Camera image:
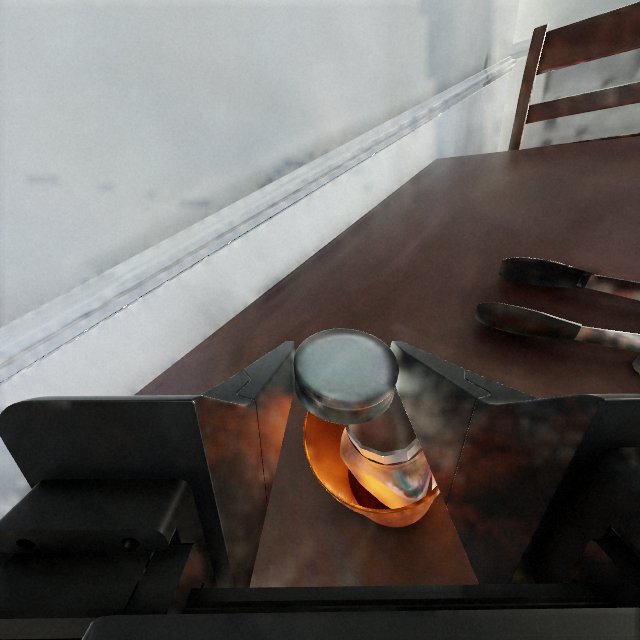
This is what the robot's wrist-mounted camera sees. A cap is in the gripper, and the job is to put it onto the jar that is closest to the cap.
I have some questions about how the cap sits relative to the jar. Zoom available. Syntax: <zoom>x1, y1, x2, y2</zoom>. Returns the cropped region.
<zoom>260, 290, 520, 550</zoom>
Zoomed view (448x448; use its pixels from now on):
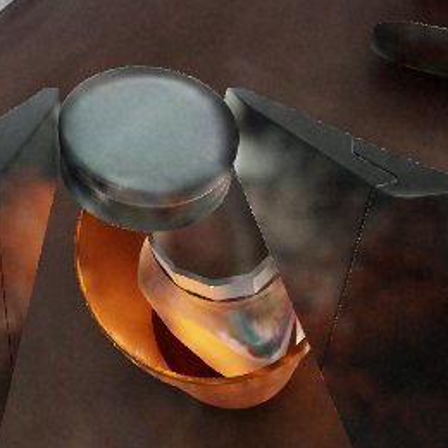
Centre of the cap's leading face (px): (143, 155)
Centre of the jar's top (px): (212, 211)
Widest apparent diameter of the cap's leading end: 174 px
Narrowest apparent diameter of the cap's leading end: 131 px
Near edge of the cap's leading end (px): (165, 232)
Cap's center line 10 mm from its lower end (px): (146, 126)
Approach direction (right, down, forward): [0.27, 0.72, 0.64]
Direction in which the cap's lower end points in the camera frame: [-0.01, 0.83, 0.56]
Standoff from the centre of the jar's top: 17.9 mm
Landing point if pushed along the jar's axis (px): (157, 192)

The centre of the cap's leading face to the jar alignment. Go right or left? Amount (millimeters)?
12.3 mm right

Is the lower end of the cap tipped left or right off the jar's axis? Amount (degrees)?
17° left

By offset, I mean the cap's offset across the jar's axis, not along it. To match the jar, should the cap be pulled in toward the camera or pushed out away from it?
Pulled in

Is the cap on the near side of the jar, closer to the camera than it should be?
No

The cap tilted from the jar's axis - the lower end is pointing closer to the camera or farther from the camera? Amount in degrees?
6° closer

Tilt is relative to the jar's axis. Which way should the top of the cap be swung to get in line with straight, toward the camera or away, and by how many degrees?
Toward the camera, 6°
